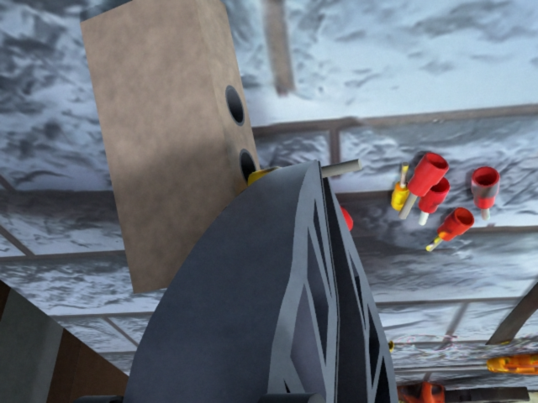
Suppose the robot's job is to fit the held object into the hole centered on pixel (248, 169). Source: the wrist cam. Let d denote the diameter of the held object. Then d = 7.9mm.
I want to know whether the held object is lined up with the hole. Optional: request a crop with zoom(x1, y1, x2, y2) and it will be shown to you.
zoom(220, 90, 390, 260)
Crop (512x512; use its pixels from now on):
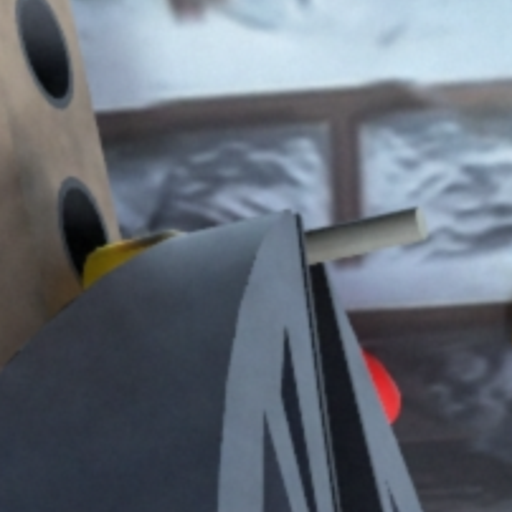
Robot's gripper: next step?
Tilt the held object's tail end 7 degrees away from the camera, pivoting on its leading end. Shift the held object 5.1 mm up in the image and 5.9 mm away from the camera. Then slide it straight in.
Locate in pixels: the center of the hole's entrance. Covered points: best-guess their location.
(86, 238)
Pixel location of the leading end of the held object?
(106, 295)
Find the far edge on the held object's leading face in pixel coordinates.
(127, 289)
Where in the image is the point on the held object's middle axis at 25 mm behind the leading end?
(390, 226)
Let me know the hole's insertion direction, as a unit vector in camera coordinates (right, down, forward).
[-0.91, 0.21, 0.34]
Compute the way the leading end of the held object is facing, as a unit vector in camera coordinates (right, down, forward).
[-0.87, 0.20, 0.45]
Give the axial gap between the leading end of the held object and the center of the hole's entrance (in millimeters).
2.8 mm
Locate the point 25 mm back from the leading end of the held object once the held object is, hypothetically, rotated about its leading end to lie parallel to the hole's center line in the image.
(398, 224)
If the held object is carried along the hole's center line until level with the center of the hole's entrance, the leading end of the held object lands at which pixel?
(76, 302)
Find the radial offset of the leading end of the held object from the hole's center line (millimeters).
7.8 mm
